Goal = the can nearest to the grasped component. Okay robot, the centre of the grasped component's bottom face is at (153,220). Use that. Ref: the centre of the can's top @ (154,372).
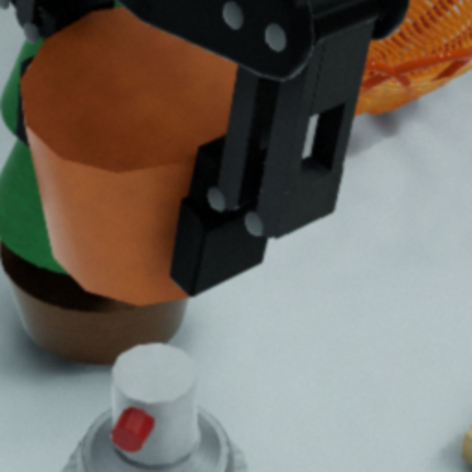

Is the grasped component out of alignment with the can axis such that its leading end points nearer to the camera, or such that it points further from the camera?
further

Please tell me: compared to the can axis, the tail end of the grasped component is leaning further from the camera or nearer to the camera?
nearer

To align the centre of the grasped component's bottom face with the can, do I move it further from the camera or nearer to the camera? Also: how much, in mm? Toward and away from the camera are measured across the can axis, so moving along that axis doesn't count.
5 mm nearer

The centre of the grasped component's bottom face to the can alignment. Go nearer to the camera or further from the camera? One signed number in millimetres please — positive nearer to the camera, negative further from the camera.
5

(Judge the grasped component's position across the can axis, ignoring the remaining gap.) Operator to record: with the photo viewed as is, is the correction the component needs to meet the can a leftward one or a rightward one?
Leftward

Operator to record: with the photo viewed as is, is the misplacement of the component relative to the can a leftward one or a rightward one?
Rightward
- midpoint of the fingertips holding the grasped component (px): (137,187)
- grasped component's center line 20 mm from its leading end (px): (144,155)
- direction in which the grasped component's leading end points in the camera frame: [0.09, 0.60, 0.80]
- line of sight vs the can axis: 45°
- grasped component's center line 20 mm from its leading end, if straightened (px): (152,142)
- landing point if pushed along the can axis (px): (156,356)
